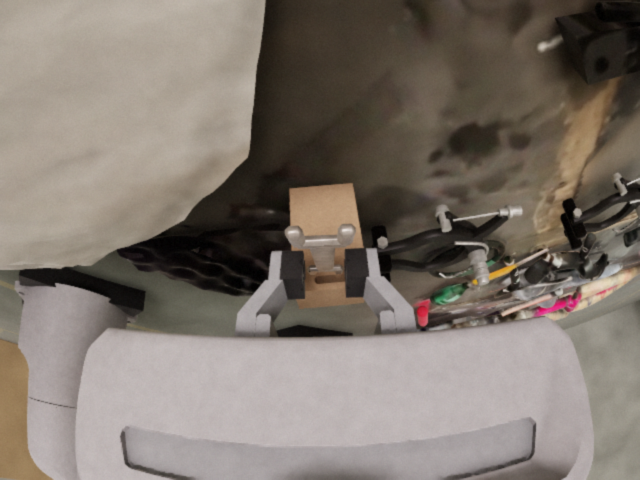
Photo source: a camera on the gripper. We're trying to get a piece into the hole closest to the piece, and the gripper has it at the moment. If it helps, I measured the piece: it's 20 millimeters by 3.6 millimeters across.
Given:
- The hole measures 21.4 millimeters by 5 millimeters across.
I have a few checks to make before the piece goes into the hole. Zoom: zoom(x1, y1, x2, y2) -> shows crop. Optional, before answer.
zoom(230, 150, 390, 310)
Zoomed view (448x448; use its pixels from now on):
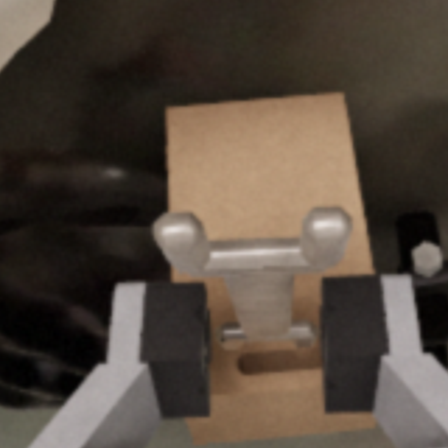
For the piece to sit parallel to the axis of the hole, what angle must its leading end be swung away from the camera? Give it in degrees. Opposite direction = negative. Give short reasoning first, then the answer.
If it were straight, the piece would be seen about 22° from end-on
It's seen about 7° from end-on
Its tail end leans 22 - 7 = 15° toward the camera, so its leading end points away from the camera
Final answer: -15
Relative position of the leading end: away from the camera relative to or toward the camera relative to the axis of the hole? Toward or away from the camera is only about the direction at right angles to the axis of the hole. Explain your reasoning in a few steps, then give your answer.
Leading end at (268, 340), hole at (287, 360)
Gap along the axis ≈ 1.1 mm
Pushed straight in, it lands at (268, 342)
Its miss has a component of 18.3 px away from the camera
Scale that way ≈ 4.44 px/mm
Offset = 18.3 / 4.44 = 4.1 mm
Final answer: away
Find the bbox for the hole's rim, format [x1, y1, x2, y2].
[235, 344, 339, 376]
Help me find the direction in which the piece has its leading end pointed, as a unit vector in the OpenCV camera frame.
[0.03, 0.21, 0.98]
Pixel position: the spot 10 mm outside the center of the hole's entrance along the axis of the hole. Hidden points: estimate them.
(287, 342)
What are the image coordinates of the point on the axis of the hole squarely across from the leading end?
(287, 358)
